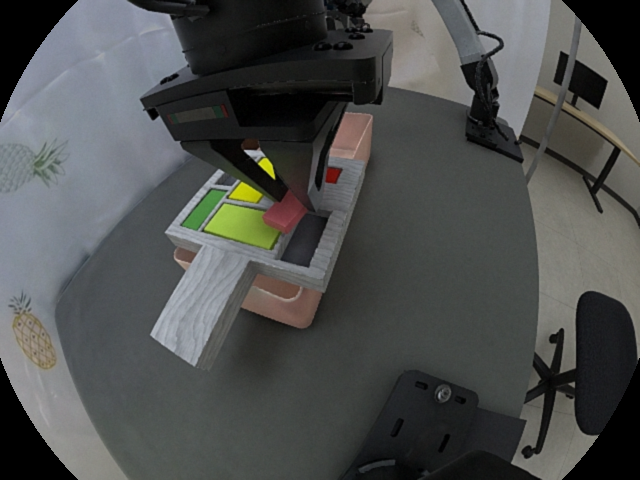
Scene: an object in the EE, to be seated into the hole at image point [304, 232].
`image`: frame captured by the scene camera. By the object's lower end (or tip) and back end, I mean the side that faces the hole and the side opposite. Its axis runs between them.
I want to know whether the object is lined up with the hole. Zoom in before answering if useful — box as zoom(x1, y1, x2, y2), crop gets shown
zoom(230, 140, 380, 290)
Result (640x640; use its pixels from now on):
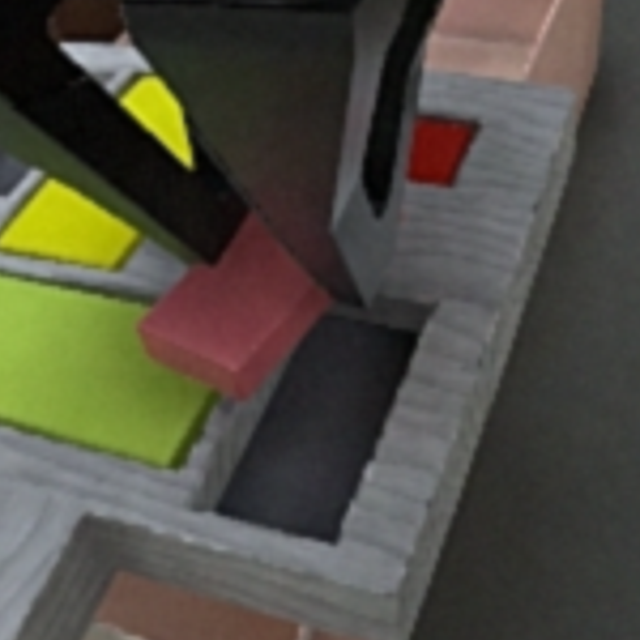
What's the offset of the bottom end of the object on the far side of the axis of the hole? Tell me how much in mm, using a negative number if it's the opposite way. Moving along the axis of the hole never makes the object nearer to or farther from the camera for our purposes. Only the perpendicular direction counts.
+19
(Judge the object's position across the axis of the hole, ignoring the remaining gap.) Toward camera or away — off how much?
19 mm away from the camera.
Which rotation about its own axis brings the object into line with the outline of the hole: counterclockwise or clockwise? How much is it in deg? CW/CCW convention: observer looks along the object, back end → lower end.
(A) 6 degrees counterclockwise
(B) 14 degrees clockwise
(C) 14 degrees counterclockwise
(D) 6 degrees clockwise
C
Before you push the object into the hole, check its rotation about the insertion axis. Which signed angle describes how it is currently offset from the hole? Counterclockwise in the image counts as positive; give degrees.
-14°
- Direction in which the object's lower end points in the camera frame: [0.09, 0.61, 0.79]
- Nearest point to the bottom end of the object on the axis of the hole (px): (313, 371)
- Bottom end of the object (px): (280, 286)
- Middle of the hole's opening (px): (318, 395)
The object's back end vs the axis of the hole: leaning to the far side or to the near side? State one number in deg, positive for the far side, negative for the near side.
0
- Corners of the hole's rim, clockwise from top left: (306, 276), (437, 299), (335, 544), (184, 505)
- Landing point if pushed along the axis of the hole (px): (286, 311)
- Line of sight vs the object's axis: 47 degrees
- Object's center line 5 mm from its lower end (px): (275, 263)
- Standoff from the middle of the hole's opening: 5 mm
